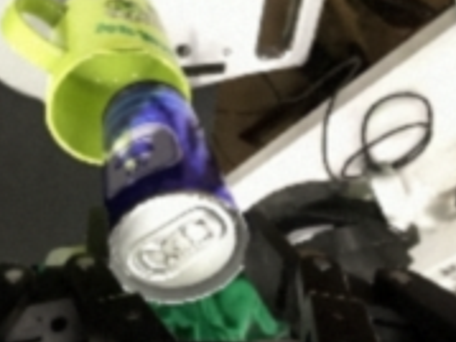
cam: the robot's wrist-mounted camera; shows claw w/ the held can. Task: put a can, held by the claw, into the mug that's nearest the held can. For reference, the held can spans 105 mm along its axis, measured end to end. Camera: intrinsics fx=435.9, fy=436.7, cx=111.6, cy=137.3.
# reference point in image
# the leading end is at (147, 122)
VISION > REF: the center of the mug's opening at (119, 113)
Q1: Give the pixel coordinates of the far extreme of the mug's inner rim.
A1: (129, 161)

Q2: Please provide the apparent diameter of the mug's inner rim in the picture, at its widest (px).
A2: 137 px

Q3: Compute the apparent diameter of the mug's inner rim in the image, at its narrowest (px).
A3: 109 px

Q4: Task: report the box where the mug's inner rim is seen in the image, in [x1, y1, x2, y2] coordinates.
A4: [50, 52, 186, 162]

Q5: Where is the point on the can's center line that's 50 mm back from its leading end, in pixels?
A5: (158, 170)

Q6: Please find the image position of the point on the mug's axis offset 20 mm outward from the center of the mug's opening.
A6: (122, 134)

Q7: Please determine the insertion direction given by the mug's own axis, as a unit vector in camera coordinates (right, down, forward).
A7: [-0.08, -0.64, 0.76]

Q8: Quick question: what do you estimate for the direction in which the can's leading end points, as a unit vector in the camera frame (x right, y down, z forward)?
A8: [-0.03, -0.47, 0.88]

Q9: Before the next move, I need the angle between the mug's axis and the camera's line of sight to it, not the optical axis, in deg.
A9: 37°

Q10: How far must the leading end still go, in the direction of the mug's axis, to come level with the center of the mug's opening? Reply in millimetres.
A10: 11.7 mm

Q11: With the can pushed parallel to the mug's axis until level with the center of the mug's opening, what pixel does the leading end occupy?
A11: (144, 110)

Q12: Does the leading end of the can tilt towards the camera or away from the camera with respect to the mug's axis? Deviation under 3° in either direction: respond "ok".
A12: away

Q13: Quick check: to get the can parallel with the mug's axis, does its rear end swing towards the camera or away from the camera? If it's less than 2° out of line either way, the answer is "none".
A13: away

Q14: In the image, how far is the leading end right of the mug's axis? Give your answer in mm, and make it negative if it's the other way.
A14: +14.9

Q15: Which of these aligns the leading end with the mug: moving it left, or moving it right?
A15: left
